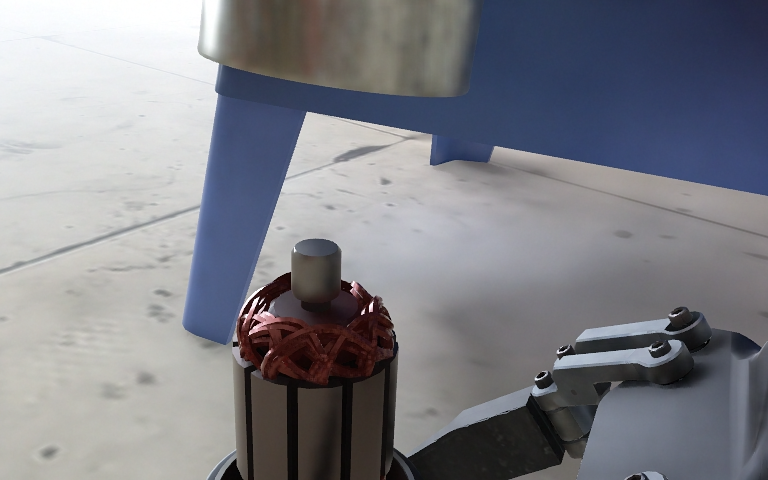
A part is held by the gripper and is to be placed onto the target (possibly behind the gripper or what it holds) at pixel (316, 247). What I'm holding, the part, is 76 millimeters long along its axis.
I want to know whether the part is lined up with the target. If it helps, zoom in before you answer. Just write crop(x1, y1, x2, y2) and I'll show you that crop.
crop(130, 0, 590, 460)
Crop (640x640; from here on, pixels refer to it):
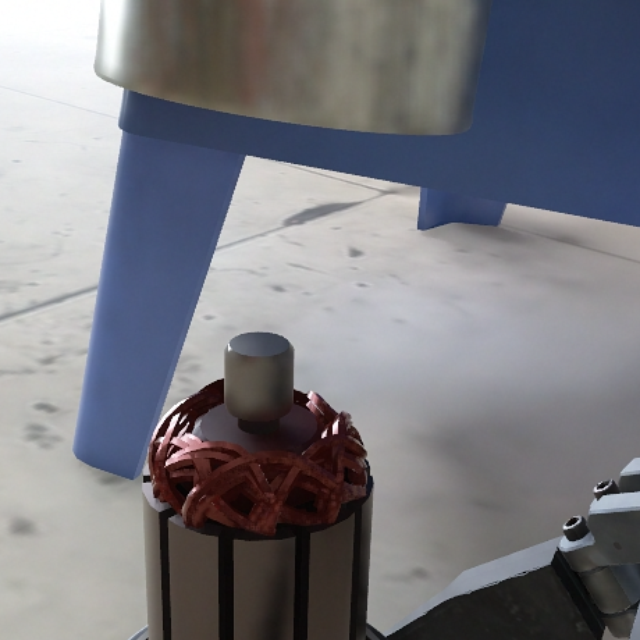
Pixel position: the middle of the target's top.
[259, 343]
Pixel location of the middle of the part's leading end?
[285, 97]
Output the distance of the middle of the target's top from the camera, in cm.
18.9 cm
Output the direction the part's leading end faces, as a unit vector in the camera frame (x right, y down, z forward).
[-0.15, 0.94, 0.30]
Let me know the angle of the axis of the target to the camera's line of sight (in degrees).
66°
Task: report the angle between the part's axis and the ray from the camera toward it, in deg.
84°
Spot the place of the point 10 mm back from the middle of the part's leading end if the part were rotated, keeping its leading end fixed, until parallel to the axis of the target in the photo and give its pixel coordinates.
[286, 32]
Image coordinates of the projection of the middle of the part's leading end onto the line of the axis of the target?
[261, 107]
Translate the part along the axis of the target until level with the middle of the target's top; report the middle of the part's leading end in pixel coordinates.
[281, 326]
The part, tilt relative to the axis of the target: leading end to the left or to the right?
left
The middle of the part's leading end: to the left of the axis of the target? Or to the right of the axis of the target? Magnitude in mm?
right, 3.7 mm
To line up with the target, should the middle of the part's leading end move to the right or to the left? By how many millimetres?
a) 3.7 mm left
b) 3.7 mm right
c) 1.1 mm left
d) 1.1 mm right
a
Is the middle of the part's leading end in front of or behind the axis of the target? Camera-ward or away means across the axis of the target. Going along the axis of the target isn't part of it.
behind
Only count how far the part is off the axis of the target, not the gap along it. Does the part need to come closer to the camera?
Yes.
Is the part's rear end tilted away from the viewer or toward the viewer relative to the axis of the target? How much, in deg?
away, 6°
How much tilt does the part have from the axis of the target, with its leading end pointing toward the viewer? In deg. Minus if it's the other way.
6
